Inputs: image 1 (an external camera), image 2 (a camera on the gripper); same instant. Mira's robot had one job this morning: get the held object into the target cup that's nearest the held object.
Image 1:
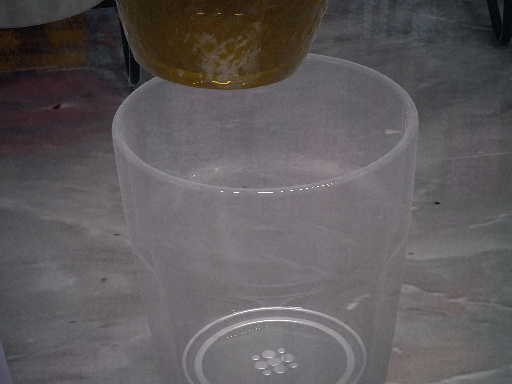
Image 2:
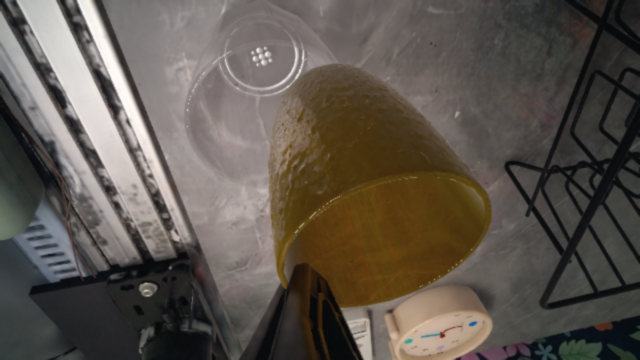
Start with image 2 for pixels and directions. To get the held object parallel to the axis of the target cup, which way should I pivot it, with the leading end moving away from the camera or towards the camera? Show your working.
Leading end at x=329, y=109
50 mm back along its center line: x=360, y=185
If it were straight, that would be at x=357, y=176
The difference has a component of 10.0 px away from the camera
At about 1.95 px/mm, that's 10.0 / 1.95 = 5.1 mm
Its tail end leans asin(5.1 / 50) = 6° that way, so its leading end points towards the camera
So: Away
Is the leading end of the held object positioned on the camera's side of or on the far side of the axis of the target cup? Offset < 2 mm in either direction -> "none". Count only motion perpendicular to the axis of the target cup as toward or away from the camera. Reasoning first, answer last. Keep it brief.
Image 2: leading end at x=329, y=109, target cup at x=274, y=124
Image 1: leading end at x=218, y=56, target cup at x=264, y=116
Let g be the gap along the axis, d the offset away from image 2's camera, and s the offset to the right in image 2
s ≈ 27.3 mm
In image 2 it looks -2.6 mm out along the axis: 0.53 g + 0.84 d - 0.11 s = -2.6
In image 1 it looks 17.4 mm out along the axis: 0.89 g + 0.15 d + 0.44 s = 17.4
Solving: g = 6.7 mm, d = -3.7 mm
So: Camera's side
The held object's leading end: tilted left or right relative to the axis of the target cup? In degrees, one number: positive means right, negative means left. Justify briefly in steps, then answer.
Leading end at x=329, y=109
50 mm back along its center line: x=360, y=185
If it were straight, that would be at x=357, y=176
The difference has a component of 1.7 px right
At about 2.65 px/mm, that's 1.7 / 2.65 = 0.6 mm
Its tail end leans asin(0.6 / 50) = 1° that way, so its leading end points left
So: -1
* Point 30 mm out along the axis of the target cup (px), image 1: x=260, y=15
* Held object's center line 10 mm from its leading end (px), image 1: x=219, y=23
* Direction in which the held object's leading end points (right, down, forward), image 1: [-0.06, 0.89, 0.45]
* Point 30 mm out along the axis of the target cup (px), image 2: x=281, y=161
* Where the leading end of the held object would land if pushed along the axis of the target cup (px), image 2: x=326, y=102
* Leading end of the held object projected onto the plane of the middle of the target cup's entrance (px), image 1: x=219, y=78
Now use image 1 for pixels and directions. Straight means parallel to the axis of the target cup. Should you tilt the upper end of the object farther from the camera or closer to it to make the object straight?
closer
